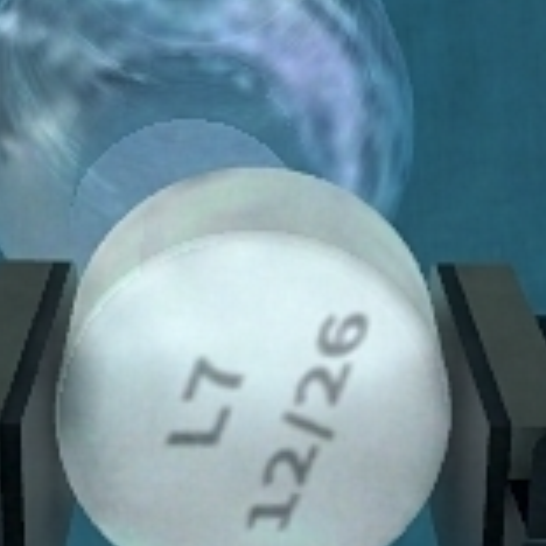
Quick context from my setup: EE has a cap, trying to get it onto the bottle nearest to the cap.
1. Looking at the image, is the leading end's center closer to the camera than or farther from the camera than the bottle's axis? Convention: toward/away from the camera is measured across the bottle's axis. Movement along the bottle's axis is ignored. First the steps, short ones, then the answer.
Leading end at (253, 340), bottle at (189, 236)
Gap along the axis ≈ 35.5 mm
Pushed straight on, it lands at (240, 211)
Its miss has a component of 22.2 px closer to the camera
Scale that way ≈ 8.75 px/mm
Offset = 22.2 / 8.75 = 2.5 mm
Answer: closer
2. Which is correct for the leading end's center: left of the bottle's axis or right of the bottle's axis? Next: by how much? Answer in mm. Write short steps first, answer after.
Leading end at (253, 340), bottle at (189, 236)
Gap along the axis ≈ 35.5 mm
Pushed straight on, it lands at (240, 211)
Its miss has a component of 52.4 px right
Scale that way ≈ 9.27 px/mm
Offset = 52.4 / 9.27 = 5.7 mm
Answer: 5.7 mm right
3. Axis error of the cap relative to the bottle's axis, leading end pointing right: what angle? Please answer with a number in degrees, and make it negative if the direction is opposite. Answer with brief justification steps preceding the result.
Leading end at (253, 340)
10 mm back along its center line: (254, 384)
If it were straight, that would be at (257, 387)
The difference has a component of 3.1 px left
At about 12.03 px/mm, that's 3.1 / 12.03 = 0.3 mm
Its rear end leans asin(0.3 / 10) = 2° that way, so its leading end points right
Answer: +2
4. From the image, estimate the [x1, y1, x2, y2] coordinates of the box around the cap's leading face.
[71, 166, 433, 503]
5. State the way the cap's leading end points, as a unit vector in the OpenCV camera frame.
[-0.04, -0.30, 0.95]
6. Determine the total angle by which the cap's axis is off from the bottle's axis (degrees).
2
